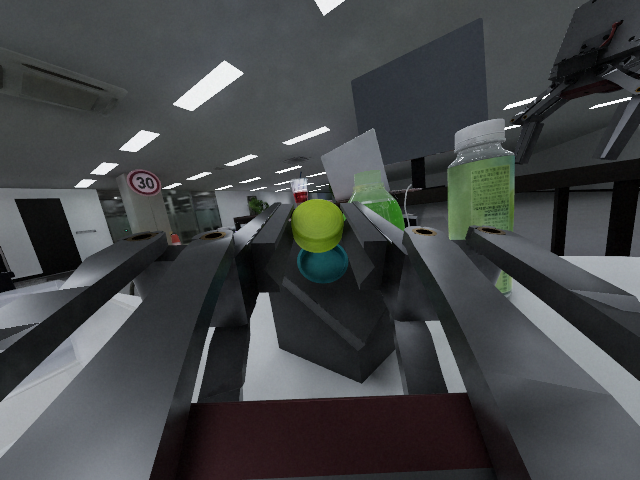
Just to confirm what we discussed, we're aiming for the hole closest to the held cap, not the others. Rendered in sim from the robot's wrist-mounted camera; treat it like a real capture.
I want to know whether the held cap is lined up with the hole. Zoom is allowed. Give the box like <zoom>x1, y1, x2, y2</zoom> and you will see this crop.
<zoom>270, 190, 380, 300</zoom>
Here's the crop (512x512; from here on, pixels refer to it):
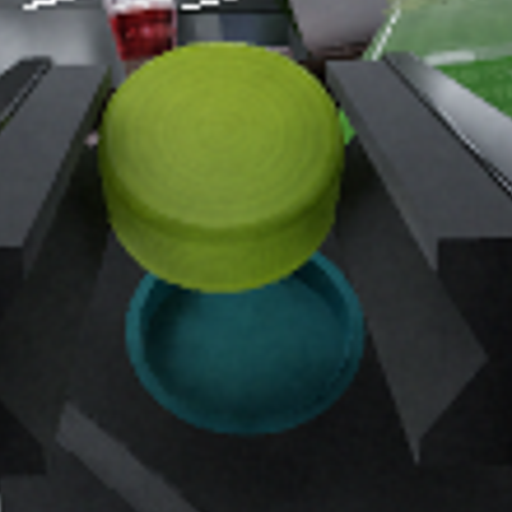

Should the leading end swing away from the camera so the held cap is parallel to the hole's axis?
No

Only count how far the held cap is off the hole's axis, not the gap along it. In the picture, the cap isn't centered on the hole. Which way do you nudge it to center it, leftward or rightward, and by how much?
Rightward, 3.7 mm

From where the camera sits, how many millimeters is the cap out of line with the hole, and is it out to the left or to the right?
3.7 mm, to the left

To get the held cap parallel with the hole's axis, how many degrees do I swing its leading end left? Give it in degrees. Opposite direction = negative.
0

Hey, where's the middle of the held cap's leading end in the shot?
(221, 188)

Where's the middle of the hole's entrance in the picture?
(245, 324)

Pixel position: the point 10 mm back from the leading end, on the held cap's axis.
(221, 144)

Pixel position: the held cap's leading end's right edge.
(337, 190)

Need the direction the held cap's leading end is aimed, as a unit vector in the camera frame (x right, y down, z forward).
[0.00, 0.50, 0.87]

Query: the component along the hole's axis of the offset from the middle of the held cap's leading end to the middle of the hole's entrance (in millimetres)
31.1

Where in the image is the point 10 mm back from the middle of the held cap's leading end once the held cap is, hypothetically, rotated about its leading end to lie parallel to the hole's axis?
(221, 135)

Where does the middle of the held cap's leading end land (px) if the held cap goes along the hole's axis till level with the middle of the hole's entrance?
(222, 315)
